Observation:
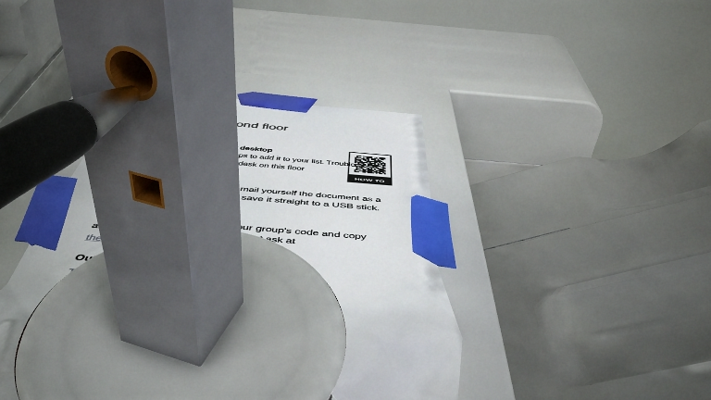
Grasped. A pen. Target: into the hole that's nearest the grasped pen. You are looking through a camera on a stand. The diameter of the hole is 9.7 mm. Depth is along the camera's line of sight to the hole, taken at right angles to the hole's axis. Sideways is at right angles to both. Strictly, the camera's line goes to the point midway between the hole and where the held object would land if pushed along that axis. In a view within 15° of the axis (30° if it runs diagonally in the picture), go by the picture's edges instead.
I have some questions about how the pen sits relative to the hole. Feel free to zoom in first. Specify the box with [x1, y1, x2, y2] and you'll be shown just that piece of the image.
[0, 0, 200, 200]
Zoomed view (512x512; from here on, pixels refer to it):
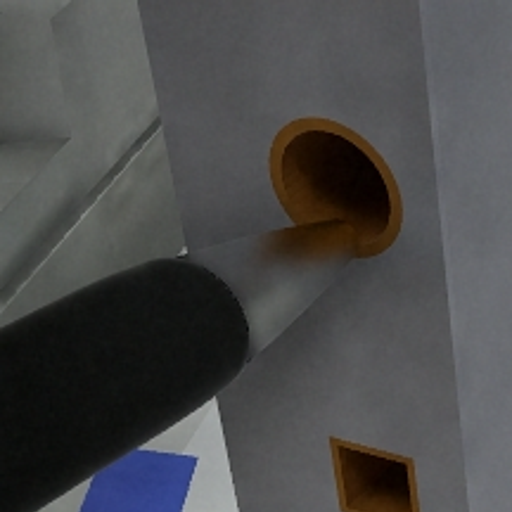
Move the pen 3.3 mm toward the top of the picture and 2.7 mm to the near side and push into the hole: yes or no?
No. Swing the pen's tail end 5° toward the bottom of the picture and 4° to the far side, pivoting on its leading end. Then make that move, and push it straight in.
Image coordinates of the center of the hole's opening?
(335, 189)
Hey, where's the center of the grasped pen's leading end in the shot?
(340, 239)
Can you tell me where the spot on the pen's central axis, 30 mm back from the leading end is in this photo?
(75, 386)
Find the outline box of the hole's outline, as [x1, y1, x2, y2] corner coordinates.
[281, 130, 390, 245]
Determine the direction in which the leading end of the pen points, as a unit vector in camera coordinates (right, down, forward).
[0.30, -0.45, 0.84]
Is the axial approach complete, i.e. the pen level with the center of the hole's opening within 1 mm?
yes
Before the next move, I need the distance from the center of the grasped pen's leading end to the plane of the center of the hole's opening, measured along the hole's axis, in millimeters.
0.3 mm
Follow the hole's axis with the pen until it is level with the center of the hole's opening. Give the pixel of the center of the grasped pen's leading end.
(342, 237)
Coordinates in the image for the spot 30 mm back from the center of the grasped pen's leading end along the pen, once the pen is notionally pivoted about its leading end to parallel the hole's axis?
(83, 432)
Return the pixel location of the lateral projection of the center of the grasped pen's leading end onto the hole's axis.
(333, 190)
